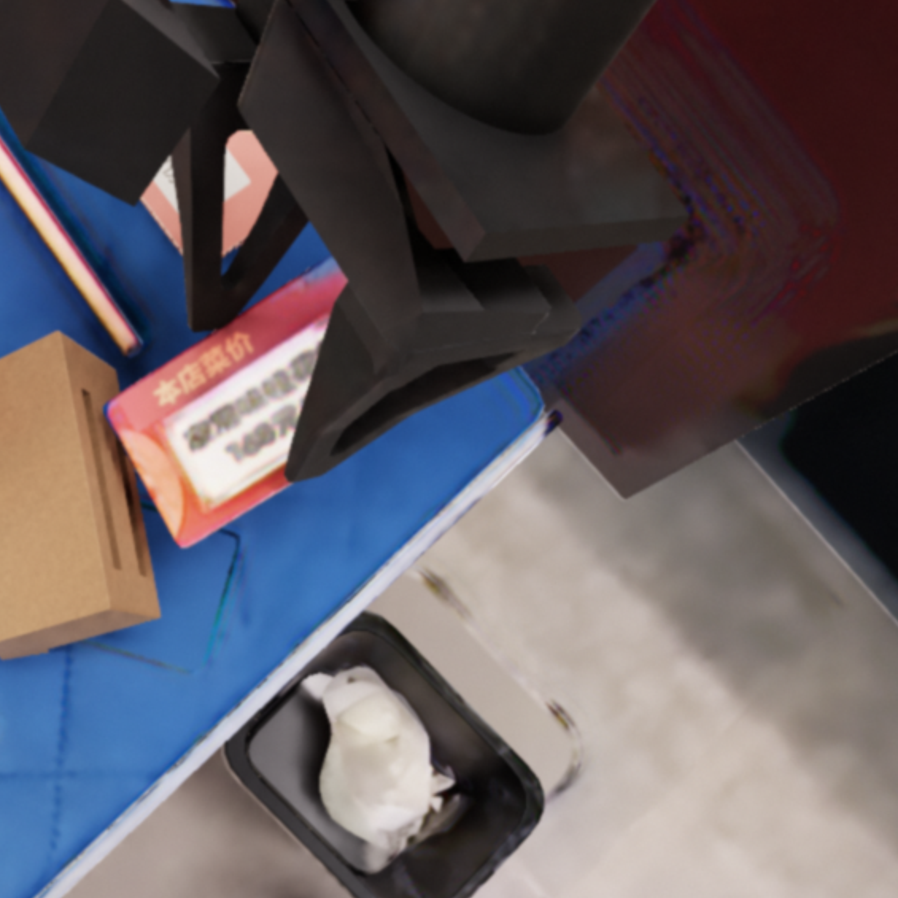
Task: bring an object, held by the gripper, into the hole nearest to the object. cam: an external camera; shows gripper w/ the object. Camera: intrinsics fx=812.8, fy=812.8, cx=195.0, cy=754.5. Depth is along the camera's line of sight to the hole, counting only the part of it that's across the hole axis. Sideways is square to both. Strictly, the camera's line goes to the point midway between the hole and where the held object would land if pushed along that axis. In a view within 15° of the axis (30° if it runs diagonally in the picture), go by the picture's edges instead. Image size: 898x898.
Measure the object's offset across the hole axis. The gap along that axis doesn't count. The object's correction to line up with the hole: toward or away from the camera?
Toward
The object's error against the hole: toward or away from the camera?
Away
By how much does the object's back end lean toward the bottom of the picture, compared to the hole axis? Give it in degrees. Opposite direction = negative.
-12
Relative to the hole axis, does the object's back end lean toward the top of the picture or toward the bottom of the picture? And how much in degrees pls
Up, 12 deg
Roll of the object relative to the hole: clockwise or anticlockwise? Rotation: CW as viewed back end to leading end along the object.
Clockwise
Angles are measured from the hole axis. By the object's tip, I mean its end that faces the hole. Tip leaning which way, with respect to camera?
Toward the camera.
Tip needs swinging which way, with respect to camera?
Away from the camera.
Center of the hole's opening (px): [101, 480]
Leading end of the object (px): [140, 478]
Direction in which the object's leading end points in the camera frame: [-0.86, 0.49, 0.15]
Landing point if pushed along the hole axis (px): [109, 490]
